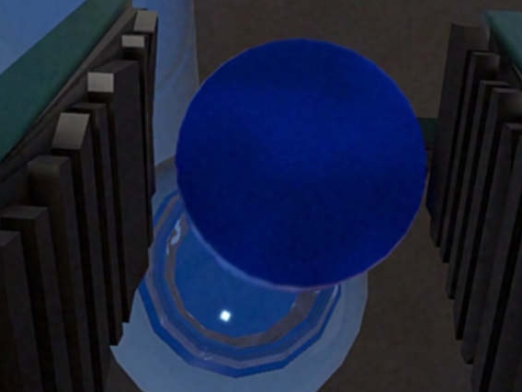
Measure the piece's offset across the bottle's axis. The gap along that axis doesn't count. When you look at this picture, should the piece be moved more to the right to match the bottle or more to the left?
left

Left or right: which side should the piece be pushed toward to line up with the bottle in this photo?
left

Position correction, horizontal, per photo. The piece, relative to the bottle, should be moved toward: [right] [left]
Left

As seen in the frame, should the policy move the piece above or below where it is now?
Below

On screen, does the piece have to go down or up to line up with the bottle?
Down

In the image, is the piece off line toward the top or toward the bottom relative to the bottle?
Toward the top
